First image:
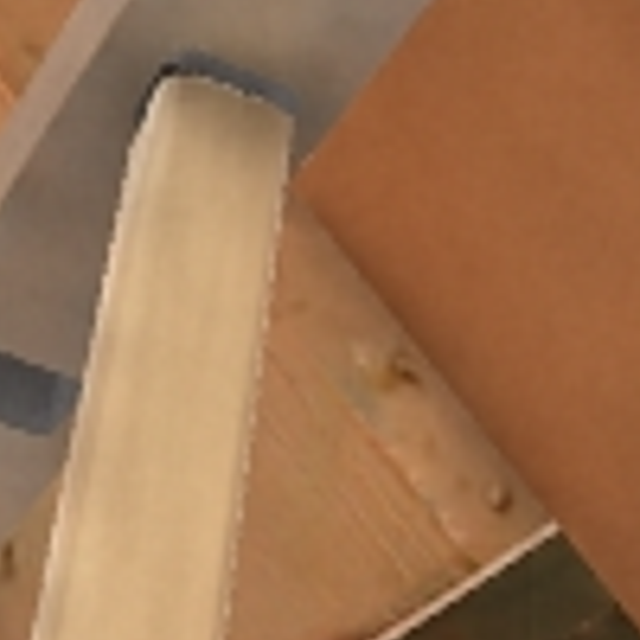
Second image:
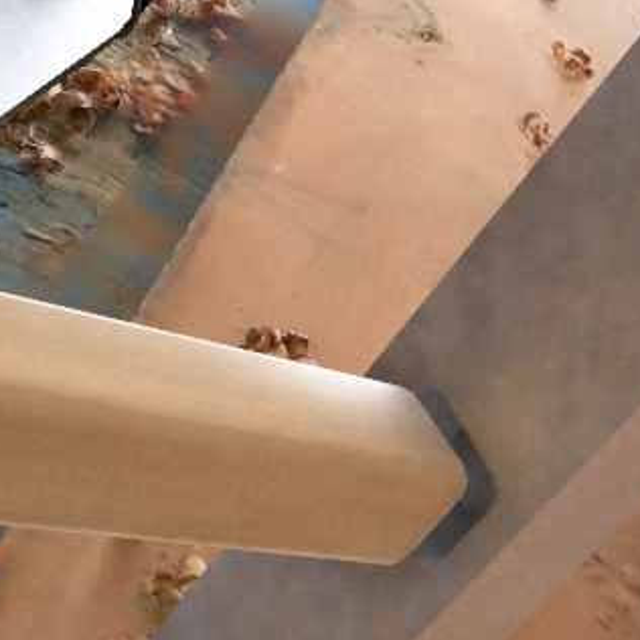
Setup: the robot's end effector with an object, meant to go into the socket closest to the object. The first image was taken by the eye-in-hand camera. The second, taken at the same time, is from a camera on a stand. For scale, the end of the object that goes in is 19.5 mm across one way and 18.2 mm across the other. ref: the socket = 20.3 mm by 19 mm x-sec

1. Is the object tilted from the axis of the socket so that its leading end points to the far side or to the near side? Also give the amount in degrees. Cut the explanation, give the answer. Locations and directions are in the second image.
5° to the far side

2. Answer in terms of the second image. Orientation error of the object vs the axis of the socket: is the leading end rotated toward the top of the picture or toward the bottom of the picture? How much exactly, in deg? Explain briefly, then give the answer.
Leading end at (410, 477)
50 mm back along its center line: (118, 427)
If it were straight, that would be at (91, 502)
The difference has a component of 71.6 px toward the top of the picture
At about 9.12 px/mm, that's 71.6 / 9.12 = 7.9 mm
Its tail end leans asin(7.9 / 50) = 9° that way, so its leading end points toward the bottom of the picture
Answer: 9° down

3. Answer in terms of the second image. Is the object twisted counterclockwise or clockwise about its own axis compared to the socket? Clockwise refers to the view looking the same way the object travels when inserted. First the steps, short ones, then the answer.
Across its leading end, its midline runs from (373, 519) to (447, 434)
Matched to the socket, that would run from (370, 514) to (450, 439)
So it's rolled about 6° counterclockwise
Answer: Counterclockwise
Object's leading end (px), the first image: (212, 128)
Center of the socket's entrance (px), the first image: (215, 110)
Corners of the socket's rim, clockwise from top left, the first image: (179, 42), (310, 96), (250, 175), (123, 124)
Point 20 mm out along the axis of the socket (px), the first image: (201, 217)
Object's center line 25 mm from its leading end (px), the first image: (194, 240)
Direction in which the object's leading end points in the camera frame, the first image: [0.07, -0.53, 0.85]
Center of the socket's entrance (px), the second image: (428, 477)
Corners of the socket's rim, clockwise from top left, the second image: (432, 377), (504, 493), (425, 578), (359, 462)
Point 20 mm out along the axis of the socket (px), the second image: (320, 486)
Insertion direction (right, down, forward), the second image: [0.64, 0.02, 0.77]
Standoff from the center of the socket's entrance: 3.7 mm
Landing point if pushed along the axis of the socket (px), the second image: (429, 475)
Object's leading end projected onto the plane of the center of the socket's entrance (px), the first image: (215, 109)
